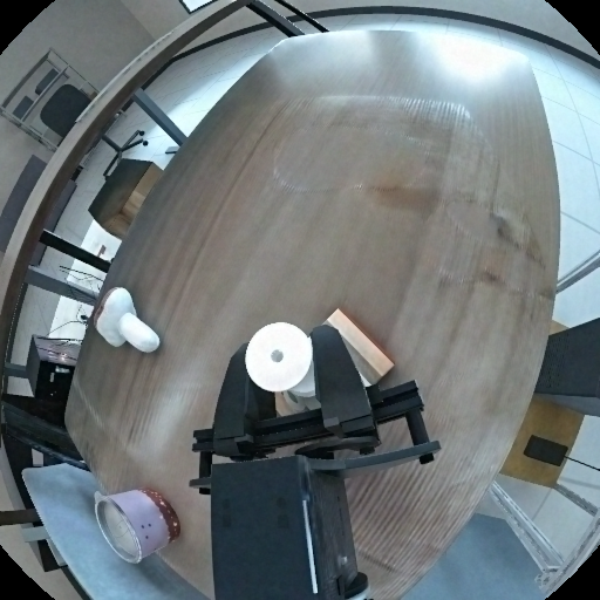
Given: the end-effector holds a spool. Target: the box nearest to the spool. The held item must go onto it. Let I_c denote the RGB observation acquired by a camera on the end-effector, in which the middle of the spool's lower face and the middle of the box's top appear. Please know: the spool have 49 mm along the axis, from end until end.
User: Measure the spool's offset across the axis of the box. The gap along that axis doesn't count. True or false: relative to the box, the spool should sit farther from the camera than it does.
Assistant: False

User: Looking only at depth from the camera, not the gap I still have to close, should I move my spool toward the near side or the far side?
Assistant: Toward the near side.

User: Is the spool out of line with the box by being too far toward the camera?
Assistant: No

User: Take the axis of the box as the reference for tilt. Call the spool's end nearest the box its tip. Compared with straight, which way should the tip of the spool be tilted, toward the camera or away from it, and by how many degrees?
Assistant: Toward the camera, 3°

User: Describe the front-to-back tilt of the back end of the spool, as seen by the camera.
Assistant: Leaning toward the camera

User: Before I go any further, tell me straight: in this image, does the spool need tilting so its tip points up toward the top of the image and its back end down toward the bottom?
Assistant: Yes

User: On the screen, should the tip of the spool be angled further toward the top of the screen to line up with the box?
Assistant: Yes

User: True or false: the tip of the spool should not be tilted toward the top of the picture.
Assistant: False

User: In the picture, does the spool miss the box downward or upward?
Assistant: It misses upward in the picture.

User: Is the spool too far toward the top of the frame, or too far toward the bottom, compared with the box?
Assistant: Too far toward the top

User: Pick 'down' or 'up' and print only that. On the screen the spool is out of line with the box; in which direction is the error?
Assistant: up
